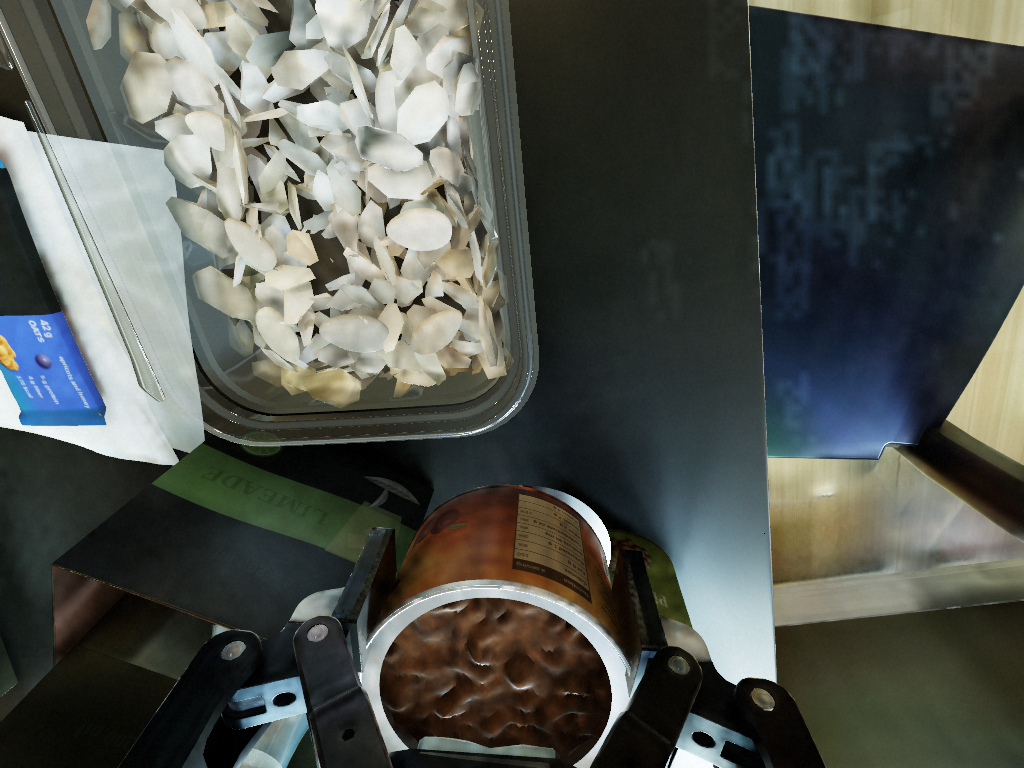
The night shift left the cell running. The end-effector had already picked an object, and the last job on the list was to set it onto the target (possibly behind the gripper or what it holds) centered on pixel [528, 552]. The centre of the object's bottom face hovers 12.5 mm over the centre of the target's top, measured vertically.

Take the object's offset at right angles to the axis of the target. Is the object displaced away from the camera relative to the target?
Yes

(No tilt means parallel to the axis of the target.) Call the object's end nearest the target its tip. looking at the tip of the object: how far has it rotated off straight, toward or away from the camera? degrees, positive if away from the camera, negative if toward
+10°

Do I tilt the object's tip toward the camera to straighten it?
Yes.

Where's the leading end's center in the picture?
(506, 576)

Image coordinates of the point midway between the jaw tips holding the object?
(507, 539)

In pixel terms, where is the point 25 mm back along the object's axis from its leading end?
(502, 620)

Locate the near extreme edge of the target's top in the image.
(534, 485)

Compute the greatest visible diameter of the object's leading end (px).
202 px

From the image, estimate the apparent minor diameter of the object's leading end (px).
173 px

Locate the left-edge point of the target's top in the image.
(447, 545)

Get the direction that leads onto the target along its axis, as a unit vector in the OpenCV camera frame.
[0.06, -0.42, 0.91]

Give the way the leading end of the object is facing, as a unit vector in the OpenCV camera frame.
[0.05, -0.25, 0.97]

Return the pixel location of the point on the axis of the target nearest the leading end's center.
(527, 574)

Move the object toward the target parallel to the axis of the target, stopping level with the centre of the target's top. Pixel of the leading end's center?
(508, 554)

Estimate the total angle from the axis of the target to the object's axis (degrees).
10 degrees
